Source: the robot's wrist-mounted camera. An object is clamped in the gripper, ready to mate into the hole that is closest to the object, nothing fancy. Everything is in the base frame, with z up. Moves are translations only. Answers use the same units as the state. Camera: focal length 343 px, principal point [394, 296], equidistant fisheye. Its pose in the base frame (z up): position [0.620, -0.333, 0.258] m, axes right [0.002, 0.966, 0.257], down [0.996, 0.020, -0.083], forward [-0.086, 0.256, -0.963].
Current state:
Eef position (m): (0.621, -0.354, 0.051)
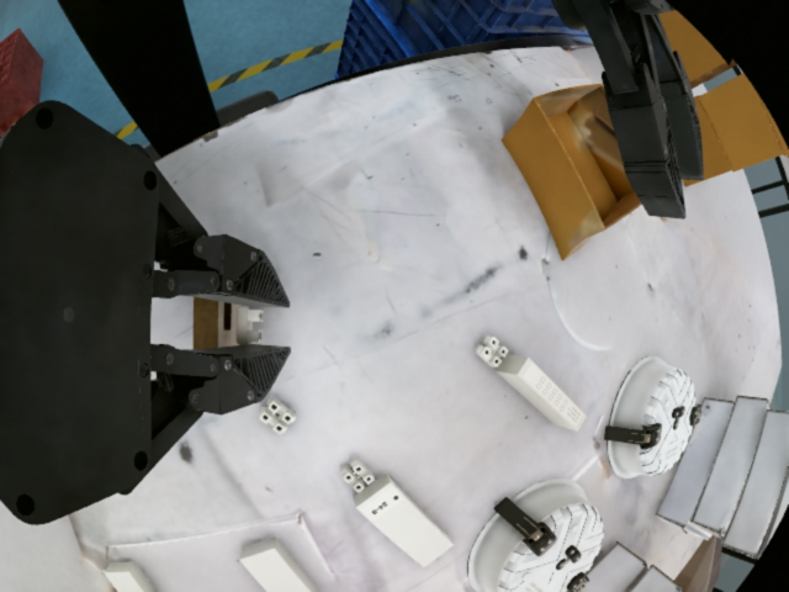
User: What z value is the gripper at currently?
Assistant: 0.051
